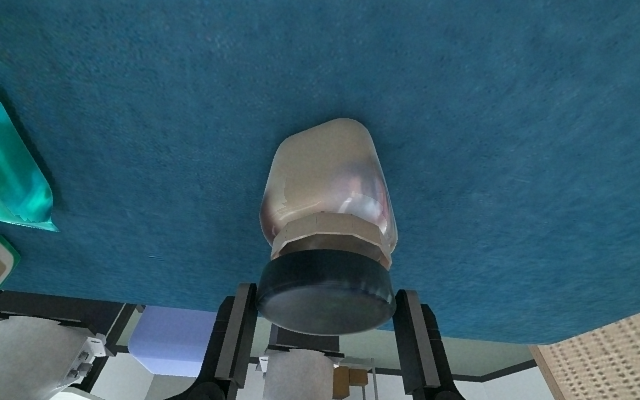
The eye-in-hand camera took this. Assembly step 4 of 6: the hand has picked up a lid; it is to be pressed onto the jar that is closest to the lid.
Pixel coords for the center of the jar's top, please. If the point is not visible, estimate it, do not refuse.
(330, 268)

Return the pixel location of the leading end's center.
(325, 286)

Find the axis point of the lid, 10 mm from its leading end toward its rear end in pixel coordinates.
(325, 305)

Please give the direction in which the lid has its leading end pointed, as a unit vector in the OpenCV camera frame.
[0.03, -0.72, 0.70]

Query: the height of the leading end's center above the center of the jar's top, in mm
7.0 mm

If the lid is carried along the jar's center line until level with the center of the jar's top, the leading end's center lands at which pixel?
(325, 273)

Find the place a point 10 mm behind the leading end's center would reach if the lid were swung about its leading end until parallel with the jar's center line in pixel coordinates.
(325, 305)

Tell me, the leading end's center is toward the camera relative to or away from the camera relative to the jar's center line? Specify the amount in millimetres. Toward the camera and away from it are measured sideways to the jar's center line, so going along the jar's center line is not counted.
away, 5.2 mm

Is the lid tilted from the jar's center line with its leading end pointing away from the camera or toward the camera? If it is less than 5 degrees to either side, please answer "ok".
ok

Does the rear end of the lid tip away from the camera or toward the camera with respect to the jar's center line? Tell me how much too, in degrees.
away, 1 degree
